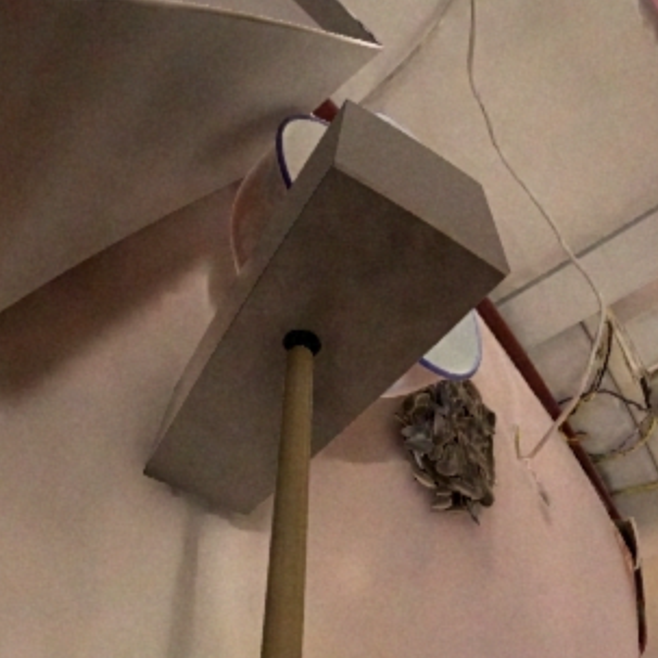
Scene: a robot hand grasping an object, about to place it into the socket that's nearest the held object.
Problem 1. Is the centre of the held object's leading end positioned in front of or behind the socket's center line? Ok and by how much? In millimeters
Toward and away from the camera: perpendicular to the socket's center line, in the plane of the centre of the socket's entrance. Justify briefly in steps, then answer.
Leading end at (300, 351), socket at (301, 343)
Gap along the axis ≈ 1.6 mm
Pushed straight in, it lands at (301, 346)
Its miss has a component of 2.2 px away from the viewer
Scale that way ≈ 3.38 px/mm
Offset = 2.2 / 3.38 = 0.7 mm
So: 0.7 mm behind
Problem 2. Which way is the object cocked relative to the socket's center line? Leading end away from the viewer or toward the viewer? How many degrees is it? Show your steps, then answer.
If it were straight, the object would be seen about 45° from end-on
It's seen about 50° from end-on
Its back end leans 50 - 45 = 5° away from the viewer, so its leading end points toward the viewer
So: 5 deg toward
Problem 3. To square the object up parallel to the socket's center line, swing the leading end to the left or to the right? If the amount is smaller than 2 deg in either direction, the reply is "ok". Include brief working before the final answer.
Leading end at (300, 351)
50 mm back along its center line: (285, 588)
If it were straight, that would be at (256, 575)
The difference has a component of 31.8 px to the right
At about 6.28 px/mm, that's 31.8 / 6.28 = 5.1 mm
Its back end leans asin(5.1 / 50) = 6° that way, so its leading end points to the left
So: Right
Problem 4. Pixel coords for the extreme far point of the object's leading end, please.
(298, 359)
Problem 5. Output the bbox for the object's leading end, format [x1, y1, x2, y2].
[287, 342, 312, 359]
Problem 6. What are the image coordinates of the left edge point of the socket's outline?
(284, 340)
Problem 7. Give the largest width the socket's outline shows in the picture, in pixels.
35
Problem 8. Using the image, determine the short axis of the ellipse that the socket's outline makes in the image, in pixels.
25
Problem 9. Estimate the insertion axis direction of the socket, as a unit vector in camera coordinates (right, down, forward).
[0.14, -0.73, 0.66]
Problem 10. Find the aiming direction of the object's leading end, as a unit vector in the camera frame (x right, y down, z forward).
[0.06, -0.81, 0.58]
